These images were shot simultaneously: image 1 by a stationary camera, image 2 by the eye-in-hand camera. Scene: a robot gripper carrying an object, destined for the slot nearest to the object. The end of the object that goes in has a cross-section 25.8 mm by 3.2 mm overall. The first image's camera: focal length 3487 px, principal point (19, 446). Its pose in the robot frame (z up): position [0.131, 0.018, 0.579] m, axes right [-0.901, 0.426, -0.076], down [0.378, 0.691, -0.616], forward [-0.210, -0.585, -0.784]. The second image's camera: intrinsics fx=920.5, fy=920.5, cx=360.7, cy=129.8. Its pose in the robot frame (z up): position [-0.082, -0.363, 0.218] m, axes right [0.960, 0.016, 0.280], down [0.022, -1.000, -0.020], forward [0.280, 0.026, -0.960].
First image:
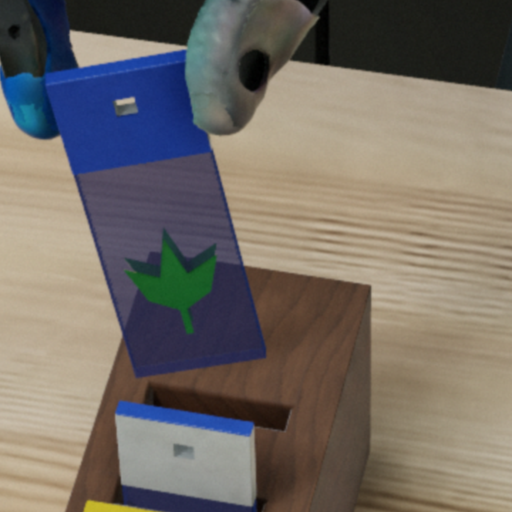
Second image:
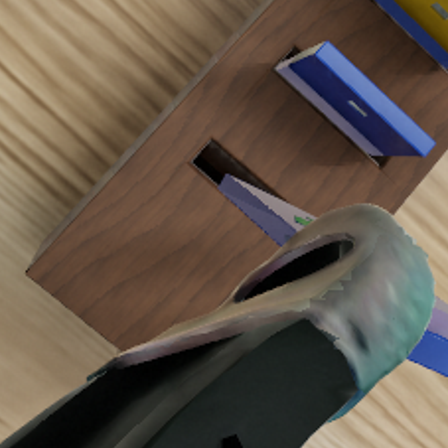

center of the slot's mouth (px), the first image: (218, 406)
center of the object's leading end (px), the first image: (200, 363)
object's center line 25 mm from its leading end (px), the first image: (174, 270)
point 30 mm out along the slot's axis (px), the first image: (213, 307)
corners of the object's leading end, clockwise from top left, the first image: (135, 367), (266, 347), (266, 358), (135, 379)
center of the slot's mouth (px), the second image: (257, 199)
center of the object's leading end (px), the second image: (284, 211)
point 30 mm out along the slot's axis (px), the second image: (289, 209)
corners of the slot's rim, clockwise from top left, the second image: (211, 136), (322, 235), (301, 261), (188, 162)
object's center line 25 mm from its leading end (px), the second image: (332, 249)
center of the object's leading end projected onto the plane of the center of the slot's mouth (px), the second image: (270, 206)
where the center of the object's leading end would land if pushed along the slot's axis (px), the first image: (203, 406)
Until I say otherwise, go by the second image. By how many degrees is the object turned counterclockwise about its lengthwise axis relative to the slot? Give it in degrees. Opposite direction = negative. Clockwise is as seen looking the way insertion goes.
15
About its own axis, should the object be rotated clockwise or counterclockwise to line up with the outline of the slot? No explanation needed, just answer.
clockwise
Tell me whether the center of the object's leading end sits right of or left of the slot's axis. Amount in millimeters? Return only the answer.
2.6 mm right
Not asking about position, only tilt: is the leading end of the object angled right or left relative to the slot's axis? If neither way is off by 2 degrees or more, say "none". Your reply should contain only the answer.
left
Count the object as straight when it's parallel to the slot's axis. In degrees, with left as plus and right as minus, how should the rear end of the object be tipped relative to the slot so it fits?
+6°
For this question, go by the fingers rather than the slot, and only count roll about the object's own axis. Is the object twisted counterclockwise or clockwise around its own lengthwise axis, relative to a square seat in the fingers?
counterclockwise
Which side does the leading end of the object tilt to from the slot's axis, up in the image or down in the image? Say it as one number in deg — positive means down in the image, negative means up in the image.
-10
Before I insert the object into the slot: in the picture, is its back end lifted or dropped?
Dropped
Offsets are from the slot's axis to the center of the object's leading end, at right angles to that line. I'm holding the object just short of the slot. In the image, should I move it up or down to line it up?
up
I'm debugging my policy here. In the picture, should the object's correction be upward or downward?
Upward
